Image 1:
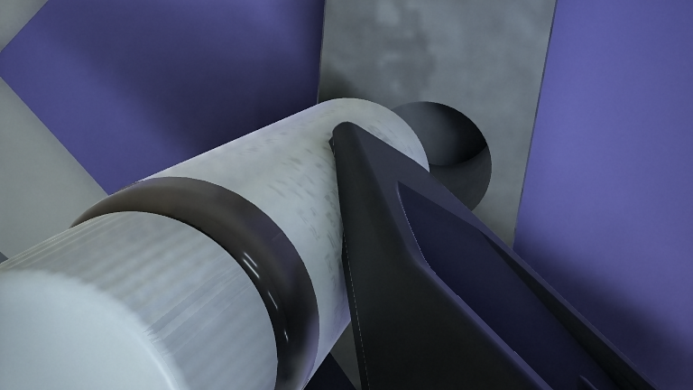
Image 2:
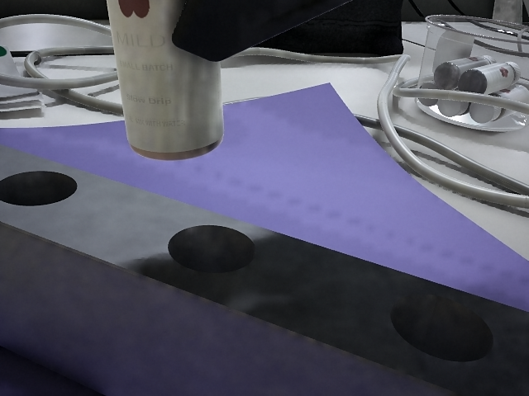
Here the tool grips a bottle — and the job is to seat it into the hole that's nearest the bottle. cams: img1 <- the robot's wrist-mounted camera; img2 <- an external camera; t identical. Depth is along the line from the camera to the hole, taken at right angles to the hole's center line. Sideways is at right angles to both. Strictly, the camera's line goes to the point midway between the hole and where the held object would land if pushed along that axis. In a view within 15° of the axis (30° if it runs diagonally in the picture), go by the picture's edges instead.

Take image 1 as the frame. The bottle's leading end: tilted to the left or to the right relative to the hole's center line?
right
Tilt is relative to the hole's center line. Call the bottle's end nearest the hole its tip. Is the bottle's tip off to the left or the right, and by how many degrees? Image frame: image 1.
The right, 6°
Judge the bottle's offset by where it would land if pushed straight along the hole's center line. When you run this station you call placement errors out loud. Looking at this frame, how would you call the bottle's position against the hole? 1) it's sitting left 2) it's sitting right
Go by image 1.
1
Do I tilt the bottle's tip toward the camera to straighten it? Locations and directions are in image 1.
Yes.
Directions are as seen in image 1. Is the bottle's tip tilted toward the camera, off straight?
No.
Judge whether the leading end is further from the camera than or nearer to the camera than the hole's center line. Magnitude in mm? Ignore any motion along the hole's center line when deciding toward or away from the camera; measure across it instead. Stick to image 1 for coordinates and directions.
5.3 mm nearer
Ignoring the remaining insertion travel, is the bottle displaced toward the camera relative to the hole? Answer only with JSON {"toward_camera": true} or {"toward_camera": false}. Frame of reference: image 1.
{"toward_camera": true}
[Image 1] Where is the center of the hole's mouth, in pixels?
(424, 166)
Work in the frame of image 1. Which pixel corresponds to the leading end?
(355, 174)
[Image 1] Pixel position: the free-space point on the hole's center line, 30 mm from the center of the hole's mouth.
(402, 225)
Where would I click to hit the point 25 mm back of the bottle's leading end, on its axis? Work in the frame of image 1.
(303, 216)
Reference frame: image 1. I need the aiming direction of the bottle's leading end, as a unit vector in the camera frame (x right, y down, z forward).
[0.26, -0.23, 0.94]
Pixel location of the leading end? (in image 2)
(177, 143)
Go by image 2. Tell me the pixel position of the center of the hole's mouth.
(212, 247)
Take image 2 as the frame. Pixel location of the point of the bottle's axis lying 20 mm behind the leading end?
(169, 65)
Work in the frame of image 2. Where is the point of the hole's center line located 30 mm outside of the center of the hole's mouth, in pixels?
(219, 150)
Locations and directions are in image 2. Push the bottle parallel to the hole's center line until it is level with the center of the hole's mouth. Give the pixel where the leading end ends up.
(173, 251)
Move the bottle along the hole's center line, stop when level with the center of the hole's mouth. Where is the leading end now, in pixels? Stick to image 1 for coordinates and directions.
(387, 119)
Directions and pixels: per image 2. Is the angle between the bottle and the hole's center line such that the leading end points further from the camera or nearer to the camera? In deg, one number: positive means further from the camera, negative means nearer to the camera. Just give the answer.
1
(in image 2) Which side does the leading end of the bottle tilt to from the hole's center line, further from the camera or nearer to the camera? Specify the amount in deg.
1° further
